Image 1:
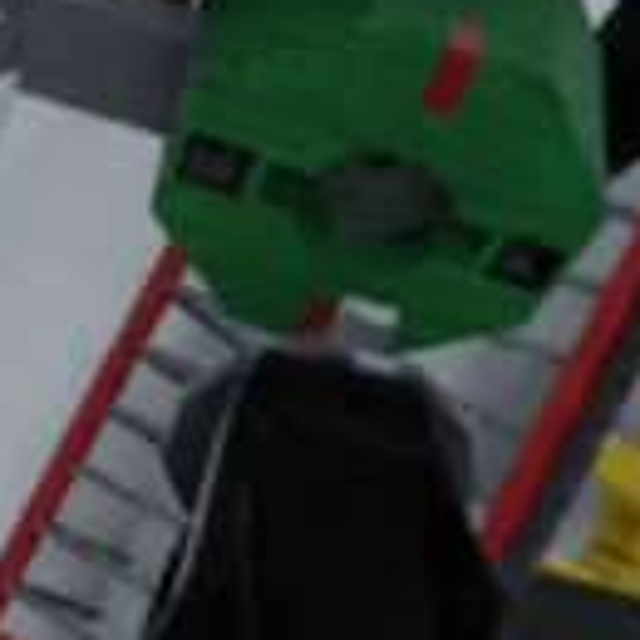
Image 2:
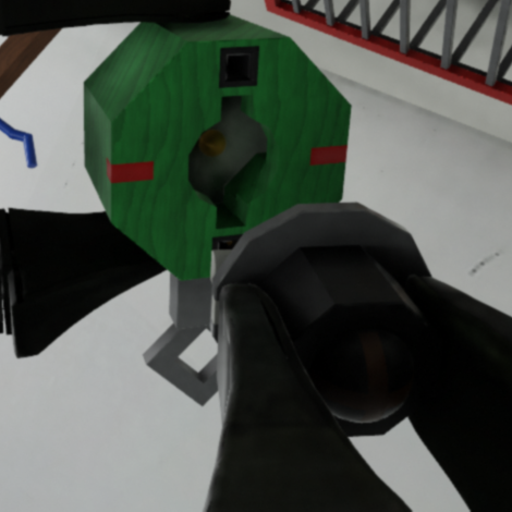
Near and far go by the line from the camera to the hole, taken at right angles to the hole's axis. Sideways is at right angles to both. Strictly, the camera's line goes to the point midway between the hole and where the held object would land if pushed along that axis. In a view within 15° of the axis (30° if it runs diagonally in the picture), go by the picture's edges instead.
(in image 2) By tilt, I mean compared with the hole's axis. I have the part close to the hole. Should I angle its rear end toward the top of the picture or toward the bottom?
Top
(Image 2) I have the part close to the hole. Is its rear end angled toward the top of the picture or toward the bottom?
Bottom
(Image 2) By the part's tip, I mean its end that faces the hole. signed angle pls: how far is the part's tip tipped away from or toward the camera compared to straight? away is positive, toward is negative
+4°
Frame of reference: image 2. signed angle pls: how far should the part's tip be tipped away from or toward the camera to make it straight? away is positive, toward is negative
-4°
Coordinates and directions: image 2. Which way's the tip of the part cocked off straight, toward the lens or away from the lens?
Away
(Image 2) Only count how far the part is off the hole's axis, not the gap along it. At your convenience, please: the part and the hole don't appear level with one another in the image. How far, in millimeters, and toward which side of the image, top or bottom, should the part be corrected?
Toward the top, 6 mm
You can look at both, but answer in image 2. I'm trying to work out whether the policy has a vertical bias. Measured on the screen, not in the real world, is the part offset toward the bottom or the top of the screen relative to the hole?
Bottom
